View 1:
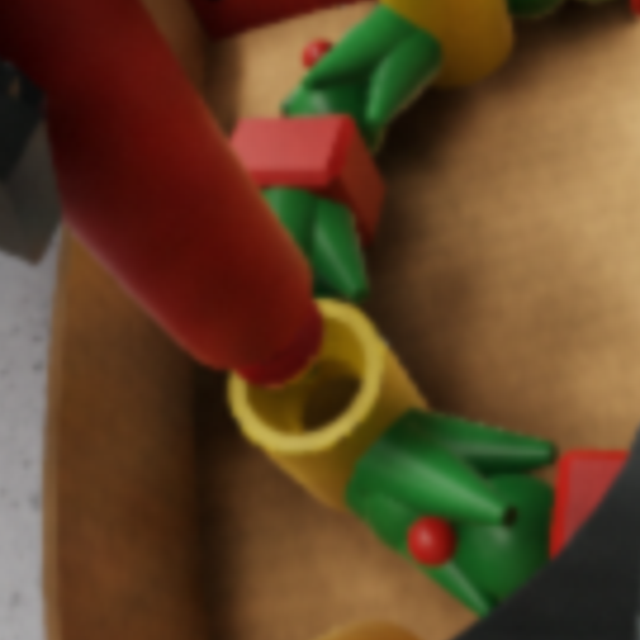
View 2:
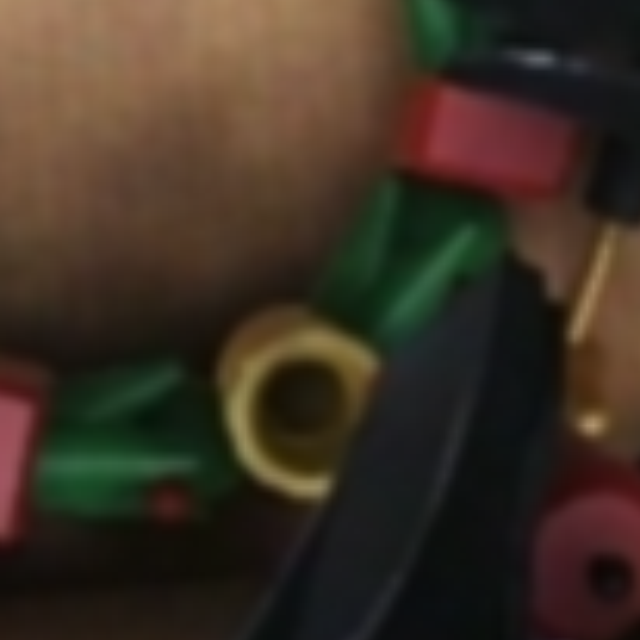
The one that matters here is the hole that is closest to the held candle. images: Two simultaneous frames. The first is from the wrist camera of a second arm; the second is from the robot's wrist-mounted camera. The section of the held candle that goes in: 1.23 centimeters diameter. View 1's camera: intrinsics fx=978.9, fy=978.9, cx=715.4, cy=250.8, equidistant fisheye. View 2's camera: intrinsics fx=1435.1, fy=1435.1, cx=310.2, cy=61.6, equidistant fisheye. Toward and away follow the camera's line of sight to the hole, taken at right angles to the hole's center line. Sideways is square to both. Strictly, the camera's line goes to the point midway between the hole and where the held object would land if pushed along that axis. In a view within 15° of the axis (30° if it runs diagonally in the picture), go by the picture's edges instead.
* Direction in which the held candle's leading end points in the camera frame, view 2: [-0.14, 0.04, 0.99]
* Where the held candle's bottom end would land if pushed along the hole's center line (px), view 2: (379, 363)

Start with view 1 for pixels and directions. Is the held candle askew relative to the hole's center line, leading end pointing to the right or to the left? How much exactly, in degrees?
1 degree right
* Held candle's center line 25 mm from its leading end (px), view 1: (179, 222)

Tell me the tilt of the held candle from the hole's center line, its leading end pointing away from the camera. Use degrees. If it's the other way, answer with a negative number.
1

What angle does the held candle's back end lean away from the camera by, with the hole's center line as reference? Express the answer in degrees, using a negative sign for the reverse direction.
-1
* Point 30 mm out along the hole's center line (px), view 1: (212, 259)
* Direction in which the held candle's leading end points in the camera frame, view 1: [0.01, 0.51, 0.86]
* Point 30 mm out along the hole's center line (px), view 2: (343, 463)
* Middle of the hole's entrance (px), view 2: (313, 413)
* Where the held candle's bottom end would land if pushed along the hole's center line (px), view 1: (351, 426)
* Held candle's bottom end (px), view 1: (279, 342)
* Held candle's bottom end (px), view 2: (412, 396)
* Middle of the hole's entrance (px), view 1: (304, 373)

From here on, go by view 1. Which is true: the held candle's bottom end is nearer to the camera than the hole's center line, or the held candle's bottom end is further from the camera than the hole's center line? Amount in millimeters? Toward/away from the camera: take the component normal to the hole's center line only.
11 mm nearer

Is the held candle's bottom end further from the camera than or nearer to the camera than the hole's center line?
Nearer
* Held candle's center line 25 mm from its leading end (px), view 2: (460, 440)
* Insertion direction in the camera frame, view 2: [-0.12, 0.04, 0.99]

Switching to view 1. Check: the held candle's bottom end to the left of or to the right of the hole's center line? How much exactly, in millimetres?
0 mm
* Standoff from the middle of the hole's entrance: 25 mm

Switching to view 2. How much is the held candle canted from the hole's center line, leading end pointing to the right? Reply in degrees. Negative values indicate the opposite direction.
-1
